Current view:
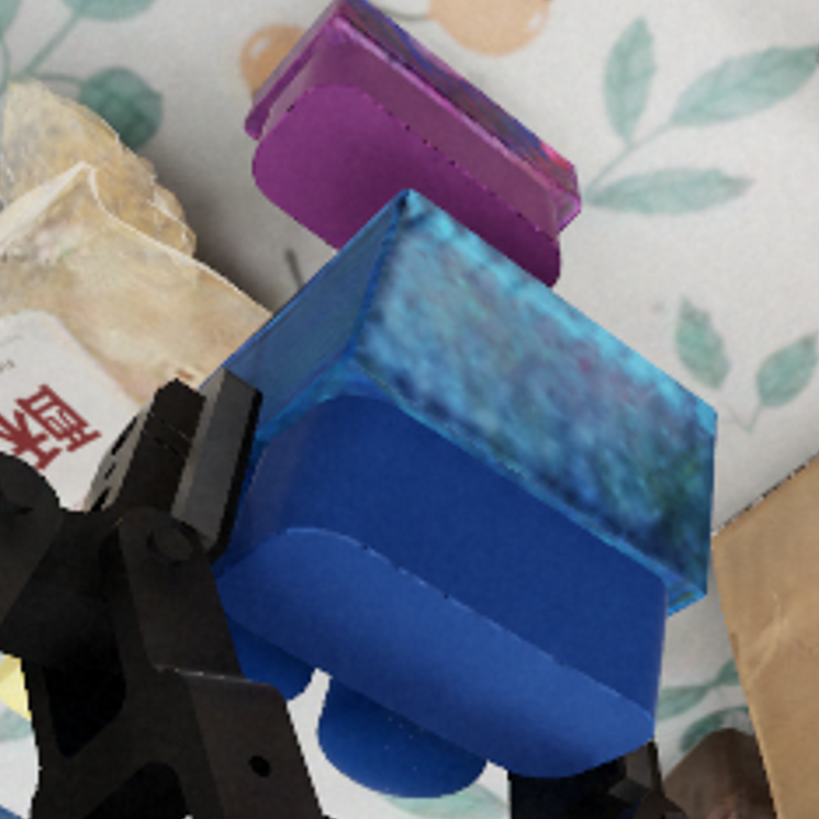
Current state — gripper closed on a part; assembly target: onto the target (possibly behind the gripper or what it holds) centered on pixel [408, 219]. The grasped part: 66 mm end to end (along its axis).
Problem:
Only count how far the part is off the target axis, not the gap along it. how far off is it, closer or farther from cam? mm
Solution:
farther, 16.0 mm

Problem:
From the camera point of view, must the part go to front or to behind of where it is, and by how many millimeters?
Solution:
To front, 16.0 mm

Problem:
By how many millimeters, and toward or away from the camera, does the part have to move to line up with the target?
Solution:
16.0 mm toward the camera.

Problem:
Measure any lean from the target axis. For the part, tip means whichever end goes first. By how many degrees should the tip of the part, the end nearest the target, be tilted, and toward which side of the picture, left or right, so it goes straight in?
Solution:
8° to the left

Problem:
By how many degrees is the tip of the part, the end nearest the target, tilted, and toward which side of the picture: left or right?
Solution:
8° to the right

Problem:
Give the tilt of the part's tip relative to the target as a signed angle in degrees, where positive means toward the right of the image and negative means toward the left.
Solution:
+8°

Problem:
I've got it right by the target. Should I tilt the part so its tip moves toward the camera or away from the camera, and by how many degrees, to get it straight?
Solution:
Tip away from the camera, 12°

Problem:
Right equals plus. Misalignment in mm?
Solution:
8.6 mm

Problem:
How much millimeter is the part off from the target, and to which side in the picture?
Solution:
8.6 mm to the right
